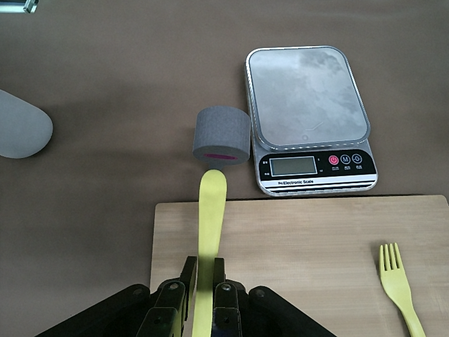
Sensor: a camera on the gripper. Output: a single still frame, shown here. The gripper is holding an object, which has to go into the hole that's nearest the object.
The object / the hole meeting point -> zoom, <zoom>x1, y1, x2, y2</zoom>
<zoom>150, 100, 310, 260</zoom>
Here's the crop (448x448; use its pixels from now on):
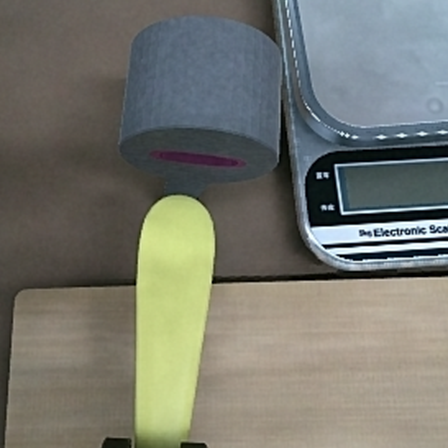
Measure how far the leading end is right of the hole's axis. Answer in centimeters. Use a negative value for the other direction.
-0.44
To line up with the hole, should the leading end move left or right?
Right
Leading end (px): [181, 195]
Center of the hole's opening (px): [198, 159]
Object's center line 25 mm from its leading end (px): [174, 273]
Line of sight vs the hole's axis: 70°
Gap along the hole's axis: 1.21 cm
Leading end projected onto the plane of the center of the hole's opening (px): [184, 159]
